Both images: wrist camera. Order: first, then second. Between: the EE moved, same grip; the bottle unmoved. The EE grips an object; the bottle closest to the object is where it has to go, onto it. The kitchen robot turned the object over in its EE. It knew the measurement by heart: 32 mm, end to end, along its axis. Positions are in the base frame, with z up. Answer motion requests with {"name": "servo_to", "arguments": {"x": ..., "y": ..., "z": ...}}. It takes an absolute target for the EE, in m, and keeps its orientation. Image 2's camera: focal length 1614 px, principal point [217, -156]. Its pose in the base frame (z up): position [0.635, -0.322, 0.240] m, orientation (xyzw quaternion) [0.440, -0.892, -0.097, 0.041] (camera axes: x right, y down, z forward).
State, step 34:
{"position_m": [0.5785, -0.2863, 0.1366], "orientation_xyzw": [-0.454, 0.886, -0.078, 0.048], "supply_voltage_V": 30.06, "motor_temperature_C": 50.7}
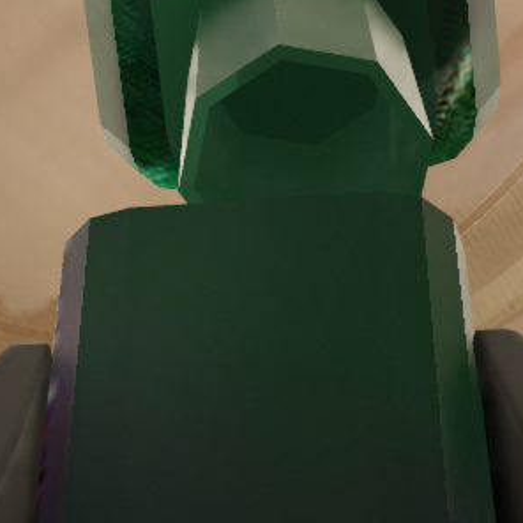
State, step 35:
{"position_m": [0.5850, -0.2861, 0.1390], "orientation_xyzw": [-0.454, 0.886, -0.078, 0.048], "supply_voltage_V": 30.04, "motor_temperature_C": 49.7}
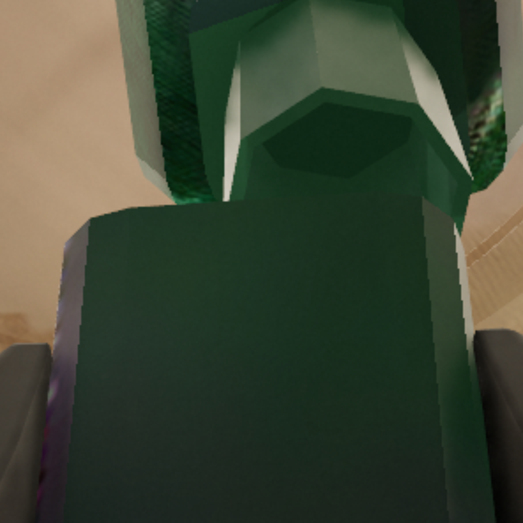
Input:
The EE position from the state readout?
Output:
[0.5850, -0.2861, 0.1390]
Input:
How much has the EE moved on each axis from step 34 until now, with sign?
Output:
[0.0065, 0.0002, 0.0024]
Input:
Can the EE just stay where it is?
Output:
{"name": "servo_to", "arguments": {"x": 0.5850, "y": -0.2861, "z": 0.1390}}
